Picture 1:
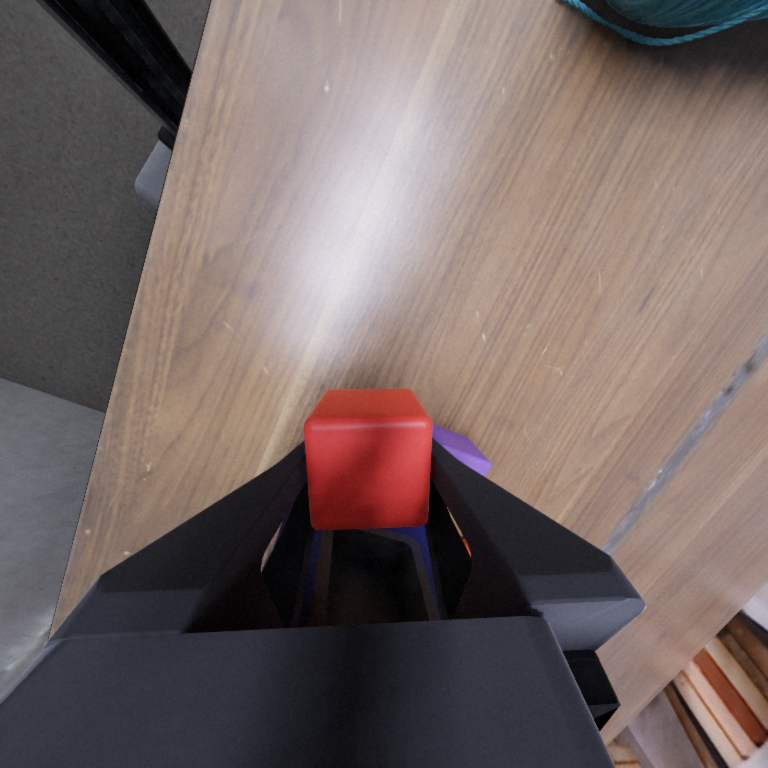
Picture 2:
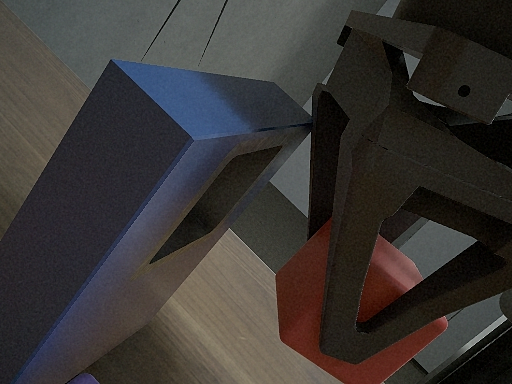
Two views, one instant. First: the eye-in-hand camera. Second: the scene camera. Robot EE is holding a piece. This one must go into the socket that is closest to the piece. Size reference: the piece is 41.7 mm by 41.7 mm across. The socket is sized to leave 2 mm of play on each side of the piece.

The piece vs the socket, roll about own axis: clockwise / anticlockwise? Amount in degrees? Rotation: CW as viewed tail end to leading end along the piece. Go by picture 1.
Clockwise, 4°
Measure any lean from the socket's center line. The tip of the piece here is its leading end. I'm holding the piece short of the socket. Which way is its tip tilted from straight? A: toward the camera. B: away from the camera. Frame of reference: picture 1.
B
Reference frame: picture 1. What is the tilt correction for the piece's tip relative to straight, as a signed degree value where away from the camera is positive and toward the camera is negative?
-9°
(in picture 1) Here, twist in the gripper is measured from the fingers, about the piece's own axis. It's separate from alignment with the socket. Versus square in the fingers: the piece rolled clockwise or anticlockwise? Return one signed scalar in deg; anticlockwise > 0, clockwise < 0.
0
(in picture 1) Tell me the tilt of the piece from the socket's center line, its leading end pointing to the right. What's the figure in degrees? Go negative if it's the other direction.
23
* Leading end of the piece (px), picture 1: (370, 494)
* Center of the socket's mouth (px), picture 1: (377, 575)
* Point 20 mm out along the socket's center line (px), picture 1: (396, 541)
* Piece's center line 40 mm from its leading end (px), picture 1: (369, 404)
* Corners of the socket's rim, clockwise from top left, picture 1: (334, 522), (410, 544), (435, 645), (324, 624)
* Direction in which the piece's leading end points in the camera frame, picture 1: [0.00, 0.97, 0.23]
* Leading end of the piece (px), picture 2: (311, 267)
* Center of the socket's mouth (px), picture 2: (220, 200)
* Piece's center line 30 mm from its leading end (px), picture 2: (370, 311)
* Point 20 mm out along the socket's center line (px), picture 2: (264, 243)
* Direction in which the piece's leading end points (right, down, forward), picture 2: [-0.77, -0.59, -0.25]
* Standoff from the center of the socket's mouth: 36.7 mm
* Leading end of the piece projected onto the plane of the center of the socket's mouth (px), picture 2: (239, 197)
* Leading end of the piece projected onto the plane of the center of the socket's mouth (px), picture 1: (337, 558)
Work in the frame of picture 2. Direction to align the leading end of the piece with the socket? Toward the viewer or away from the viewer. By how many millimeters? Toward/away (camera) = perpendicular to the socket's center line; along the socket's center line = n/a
Toward, 19.5 mm
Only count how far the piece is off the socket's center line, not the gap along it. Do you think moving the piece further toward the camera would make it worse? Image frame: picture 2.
No
